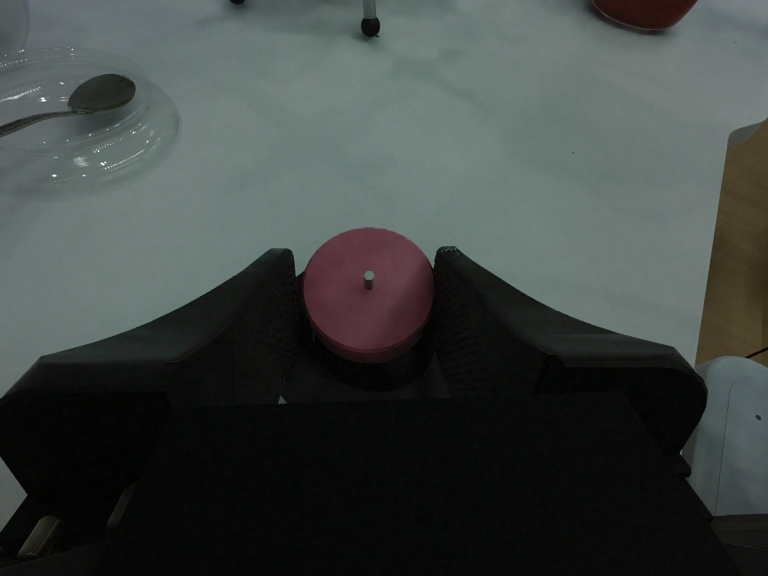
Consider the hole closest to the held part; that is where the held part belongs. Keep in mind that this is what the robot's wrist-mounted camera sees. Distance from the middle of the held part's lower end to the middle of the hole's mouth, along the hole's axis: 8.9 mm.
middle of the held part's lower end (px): (369, 303)
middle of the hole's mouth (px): (375, 333)
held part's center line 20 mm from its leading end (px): (368, 275)
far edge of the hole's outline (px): (384, 286)
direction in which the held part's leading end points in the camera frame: [-0.02, 0.38, 0.93]
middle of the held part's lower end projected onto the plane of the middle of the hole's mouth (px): (366, 319)
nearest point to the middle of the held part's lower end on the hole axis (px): (378, 317)
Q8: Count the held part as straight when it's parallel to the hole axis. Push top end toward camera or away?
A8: away
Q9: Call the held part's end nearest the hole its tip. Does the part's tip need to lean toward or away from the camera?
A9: It needs to lean toward the camera.
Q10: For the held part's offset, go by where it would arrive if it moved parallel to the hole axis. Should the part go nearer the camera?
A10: Yes
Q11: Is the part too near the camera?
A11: No
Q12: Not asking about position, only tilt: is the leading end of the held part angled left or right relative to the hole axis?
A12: right
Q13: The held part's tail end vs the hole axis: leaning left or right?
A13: left
